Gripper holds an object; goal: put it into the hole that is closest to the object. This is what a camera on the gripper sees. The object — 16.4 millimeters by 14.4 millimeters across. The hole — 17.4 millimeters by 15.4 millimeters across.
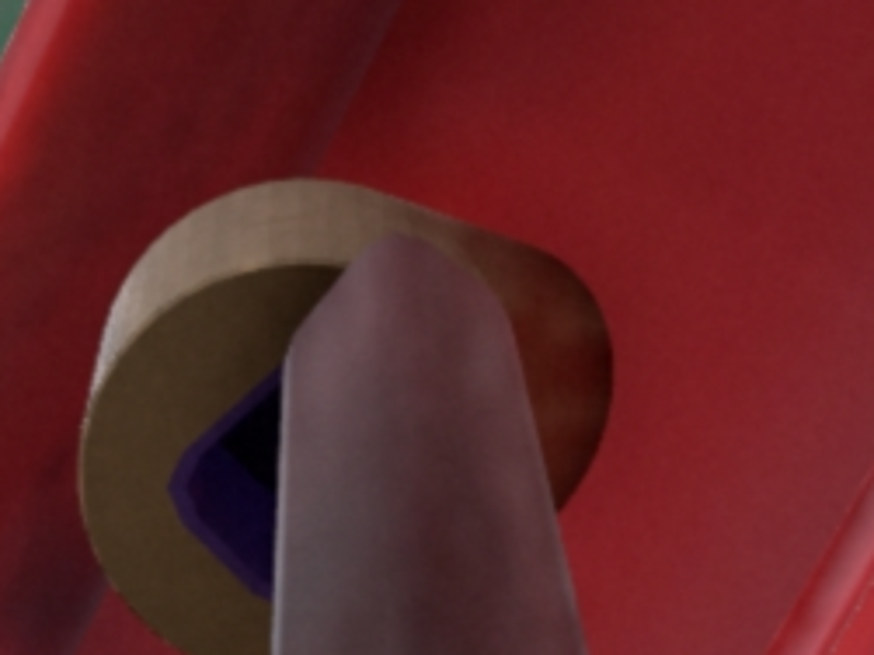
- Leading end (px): (397, 346)
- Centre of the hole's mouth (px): (304, 482)
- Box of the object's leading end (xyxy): [285, 234, 509, 454]
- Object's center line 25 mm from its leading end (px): (406, 440)
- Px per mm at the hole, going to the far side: 11.3
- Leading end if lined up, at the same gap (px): (304, 485)
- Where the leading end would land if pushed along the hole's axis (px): (397, 343)
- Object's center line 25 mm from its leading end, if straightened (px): (406, 448)
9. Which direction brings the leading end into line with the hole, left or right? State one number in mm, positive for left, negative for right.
8.0
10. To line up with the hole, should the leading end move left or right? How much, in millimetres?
Left, 8.0 mm
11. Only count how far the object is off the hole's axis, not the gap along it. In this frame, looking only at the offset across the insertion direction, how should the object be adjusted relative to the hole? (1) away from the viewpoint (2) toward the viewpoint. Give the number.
1
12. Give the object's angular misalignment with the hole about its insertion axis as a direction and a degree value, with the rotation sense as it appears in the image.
anticlockwise 8 deg
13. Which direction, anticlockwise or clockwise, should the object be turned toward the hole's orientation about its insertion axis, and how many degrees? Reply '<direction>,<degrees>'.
clockwise,8
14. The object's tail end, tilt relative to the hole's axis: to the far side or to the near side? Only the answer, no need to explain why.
Near side
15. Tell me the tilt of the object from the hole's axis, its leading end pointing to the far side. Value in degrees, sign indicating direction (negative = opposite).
2
